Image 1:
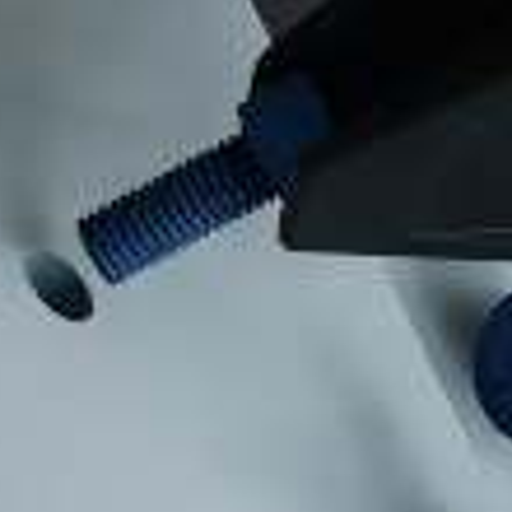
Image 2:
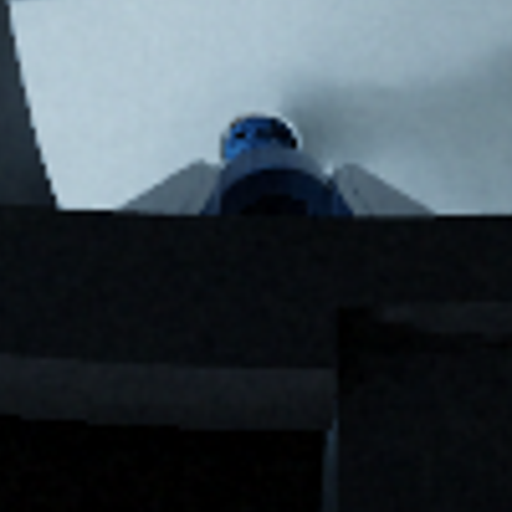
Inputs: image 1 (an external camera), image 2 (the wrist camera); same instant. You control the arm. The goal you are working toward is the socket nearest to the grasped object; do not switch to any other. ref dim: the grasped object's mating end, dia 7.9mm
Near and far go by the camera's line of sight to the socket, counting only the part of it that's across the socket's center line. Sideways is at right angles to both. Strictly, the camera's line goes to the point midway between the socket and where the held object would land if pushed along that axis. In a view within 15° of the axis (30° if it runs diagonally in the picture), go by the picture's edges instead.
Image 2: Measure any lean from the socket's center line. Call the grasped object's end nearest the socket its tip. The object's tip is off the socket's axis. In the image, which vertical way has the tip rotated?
Up

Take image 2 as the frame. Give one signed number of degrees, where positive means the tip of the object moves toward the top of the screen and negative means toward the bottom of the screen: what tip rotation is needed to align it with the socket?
-20.9

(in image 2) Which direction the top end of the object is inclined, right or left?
It is inclined to the right.

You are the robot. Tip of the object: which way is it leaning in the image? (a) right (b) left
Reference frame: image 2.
b

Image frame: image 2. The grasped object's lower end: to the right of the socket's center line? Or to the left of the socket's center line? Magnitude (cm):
Right, 0.02 cm

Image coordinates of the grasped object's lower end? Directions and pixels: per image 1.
(94, 253)

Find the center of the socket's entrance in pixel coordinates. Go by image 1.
(59, 283)

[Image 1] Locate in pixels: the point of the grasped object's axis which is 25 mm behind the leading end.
(308, 138)

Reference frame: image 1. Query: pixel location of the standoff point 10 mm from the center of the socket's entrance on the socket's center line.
(123, 230)

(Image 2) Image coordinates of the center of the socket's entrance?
(260, 148)

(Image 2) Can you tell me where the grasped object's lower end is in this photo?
(260, 146)

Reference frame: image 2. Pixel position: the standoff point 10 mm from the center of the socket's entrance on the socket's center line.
(258, 142)

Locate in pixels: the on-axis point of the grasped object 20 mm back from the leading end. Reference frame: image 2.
(271, 200)

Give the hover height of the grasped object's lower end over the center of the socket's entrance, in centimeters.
0.55 cm

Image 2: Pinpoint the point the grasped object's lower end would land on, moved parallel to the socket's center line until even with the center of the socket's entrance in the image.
(261, 150)

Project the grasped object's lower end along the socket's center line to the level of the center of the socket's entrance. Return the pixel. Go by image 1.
(60, 282)

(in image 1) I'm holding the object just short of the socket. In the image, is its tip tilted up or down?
Up

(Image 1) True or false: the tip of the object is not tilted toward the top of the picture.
False
